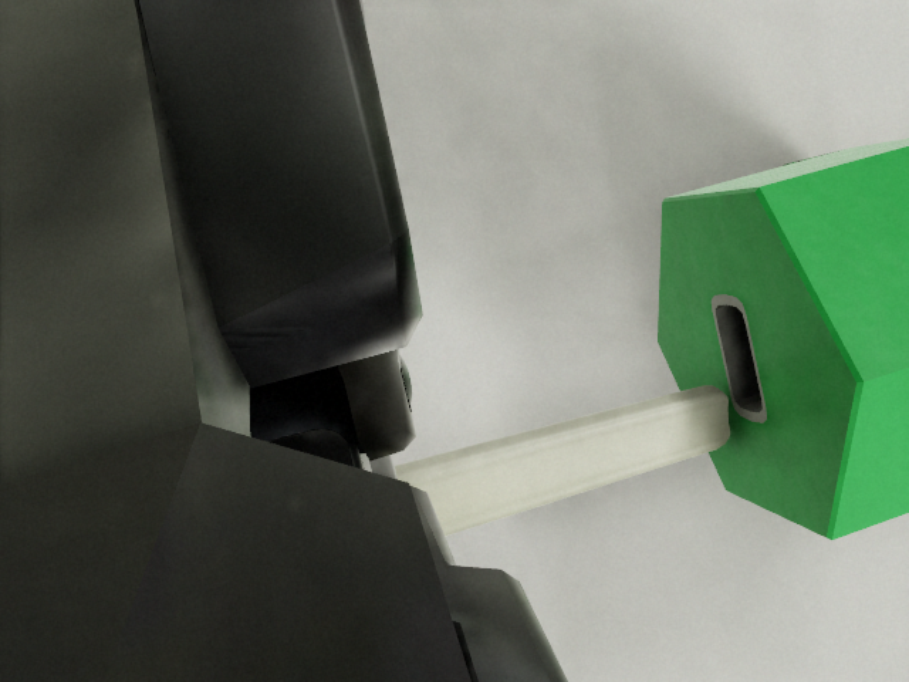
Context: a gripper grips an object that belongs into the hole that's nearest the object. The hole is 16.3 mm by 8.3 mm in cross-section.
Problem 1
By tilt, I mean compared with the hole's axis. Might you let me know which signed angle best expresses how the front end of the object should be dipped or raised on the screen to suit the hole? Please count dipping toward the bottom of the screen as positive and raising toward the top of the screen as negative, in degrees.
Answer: -1.5°
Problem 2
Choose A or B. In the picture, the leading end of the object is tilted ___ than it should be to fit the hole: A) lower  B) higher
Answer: A
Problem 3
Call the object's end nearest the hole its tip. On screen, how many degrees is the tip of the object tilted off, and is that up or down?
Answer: 1.5°, down
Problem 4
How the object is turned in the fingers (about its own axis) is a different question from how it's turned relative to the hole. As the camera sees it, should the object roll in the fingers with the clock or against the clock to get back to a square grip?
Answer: against the clock
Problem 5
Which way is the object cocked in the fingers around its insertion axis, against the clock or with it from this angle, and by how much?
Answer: With the clock, 12.5°
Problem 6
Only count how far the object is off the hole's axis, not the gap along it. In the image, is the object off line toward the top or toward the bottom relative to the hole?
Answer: Toward the bottom
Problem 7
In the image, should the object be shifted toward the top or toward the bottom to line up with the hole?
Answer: Toward the top
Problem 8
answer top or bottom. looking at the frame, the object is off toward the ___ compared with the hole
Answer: bottom
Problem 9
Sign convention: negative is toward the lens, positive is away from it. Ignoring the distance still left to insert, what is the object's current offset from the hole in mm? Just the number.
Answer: 9
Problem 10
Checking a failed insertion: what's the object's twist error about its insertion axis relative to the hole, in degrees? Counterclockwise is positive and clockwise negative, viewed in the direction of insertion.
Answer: -16.1°
